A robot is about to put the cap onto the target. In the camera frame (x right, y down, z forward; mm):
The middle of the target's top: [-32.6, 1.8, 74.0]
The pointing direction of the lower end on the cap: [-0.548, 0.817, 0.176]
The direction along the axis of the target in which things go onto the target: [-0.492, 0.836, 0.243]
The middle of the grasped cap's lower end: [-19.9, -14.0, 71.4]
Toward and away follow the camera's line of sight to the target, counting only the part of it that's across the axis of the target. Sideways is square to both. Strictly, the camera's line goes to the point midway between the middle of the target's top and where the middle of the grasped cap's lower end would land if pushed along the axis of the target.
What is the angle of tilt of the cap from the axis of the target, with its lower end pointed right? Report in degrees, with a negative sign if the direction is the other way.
-4
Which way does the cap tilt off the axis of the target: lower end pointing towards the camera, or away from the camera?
towards
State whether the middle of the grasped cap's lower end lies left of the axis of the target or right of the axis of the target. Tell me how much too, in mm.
3.6 mm right
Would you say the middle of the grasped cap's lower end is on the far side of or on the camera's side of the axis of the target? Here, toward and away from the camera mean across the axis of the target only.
far side
